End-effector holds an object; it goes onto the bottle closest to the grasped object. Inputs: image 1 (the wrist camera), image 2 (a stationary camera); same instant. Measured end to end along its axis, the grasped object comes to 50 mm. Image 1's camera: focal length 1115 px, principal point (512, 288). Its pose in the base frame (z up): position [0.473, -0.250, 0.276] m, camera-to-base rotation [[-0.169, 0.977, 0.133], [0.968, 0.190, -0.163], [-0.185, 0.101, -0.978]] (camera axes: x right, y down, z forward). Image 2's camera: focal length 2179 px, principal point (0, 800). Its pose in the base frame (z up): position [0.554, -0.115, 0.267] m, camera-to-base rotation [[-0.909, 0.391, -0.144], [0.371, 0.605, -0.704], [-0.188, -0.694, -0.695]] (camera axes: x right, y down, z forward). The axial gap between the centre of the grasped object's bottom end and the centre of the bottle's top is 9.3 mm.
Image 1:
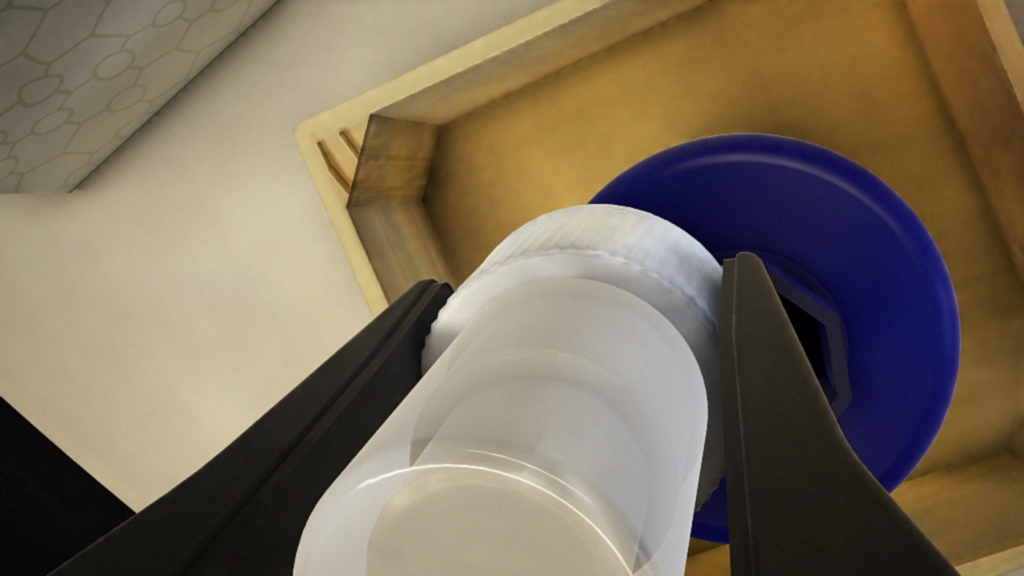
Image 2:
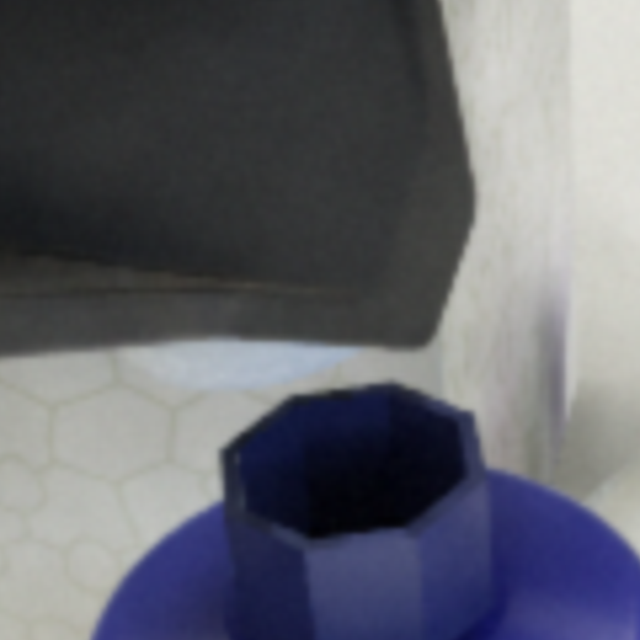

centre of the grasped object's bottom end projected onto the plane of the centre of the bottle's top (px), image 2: (286, 372)
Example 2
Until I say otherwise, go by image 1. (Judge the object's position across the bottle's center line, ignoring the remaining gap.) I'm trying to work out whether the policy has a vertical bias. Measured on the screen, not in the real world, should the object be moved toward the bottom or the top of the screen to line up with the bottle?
Bottom
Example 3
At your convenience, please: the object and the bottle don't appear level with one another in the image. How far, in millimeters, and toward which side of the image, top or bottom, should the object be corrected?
Toward the bottom, 4.1 mm
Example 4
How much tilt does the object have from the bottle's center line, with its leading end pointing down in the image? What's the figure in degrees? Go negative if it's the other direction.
-9
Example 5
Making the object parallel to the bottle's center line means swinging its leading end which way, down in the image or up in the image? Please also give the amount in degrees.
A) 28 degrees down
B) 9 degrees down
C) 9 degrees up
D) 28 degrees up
B
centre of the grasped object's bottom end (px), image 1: (601, 344)
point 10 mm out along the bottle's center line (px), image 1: (745, 393)
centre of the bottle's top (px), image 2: (349, 462)
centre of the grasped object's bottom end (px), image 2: (275, 277)
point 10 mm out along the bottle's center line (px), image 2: (339, 358)
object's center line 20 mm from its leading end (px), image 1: (566, 421)
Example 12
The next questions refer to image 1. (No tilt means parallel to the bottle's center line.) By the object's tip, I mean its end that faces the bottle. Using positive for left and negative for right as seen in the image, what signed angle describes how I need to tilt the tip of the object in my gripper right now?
2°
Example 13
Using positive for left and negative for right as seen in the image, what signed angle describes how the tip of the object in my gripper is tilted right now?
-2°
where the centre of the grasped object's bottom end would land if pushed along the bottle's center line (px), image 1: (610, 331)
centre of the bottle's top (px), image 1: (743, 374)
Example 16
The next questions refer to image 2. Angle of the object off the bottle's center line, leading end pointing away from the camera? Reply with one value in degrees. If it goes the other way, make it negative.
4
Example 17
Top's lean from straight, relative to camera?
4° toward the camera.
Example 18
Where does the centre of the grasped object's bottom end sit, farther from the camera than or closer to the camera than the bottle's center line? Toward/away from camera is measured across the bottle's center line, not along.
farther
